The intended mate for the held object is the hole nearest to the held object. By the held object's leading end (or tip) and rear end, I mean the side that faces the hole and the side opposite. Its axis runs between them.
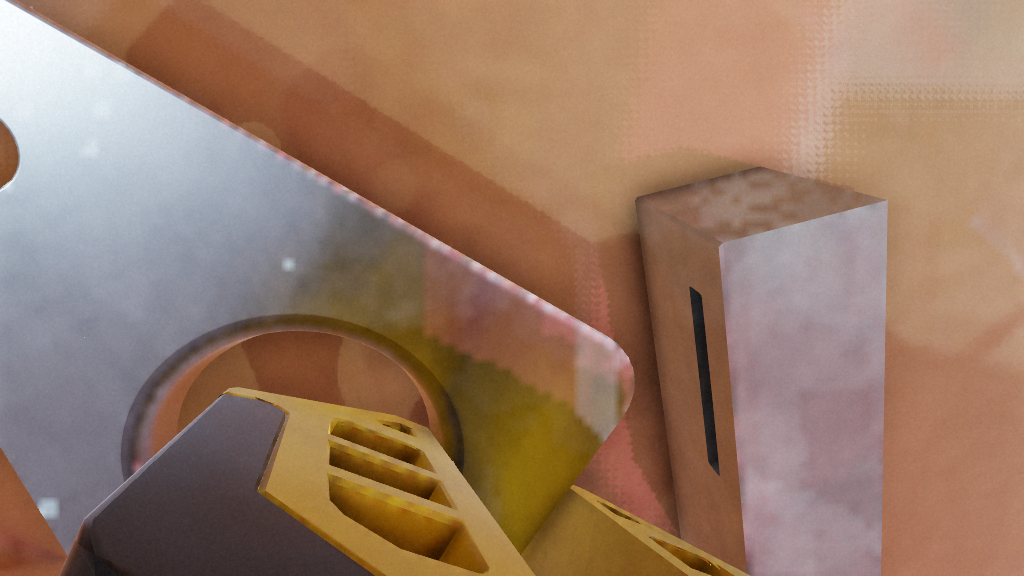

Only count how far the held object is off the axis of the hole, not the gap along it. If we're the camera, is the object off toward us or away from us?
toward us
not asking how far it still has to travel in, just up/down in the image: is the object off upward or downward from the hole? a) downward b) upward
b
